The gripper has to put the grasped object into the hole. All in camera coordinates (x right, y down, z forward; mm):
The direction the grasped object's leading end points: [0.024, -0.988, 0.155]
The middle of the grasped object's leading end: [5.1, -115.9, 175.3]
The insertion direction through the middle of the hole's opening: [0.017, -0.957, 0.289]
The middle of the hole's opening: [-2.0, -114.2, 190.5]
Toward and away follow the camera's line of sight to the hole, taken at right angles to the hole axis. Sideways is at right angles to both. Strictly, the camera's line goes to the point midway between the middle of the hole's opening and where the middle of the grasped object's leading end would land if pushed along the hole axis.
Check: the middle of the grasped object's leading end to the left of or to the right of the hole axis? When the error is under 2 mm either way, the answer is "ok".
Right
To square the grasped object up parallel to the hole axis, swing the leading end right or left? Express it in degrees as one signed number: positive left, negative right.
0.3
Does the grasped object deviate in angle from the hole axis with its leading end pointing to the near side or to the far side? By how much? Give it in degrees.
Near side, 7.9 degrees
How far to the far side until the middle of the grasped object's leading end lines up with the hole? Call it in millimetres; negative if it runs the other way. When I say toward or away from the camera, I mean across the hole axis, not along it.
15.1
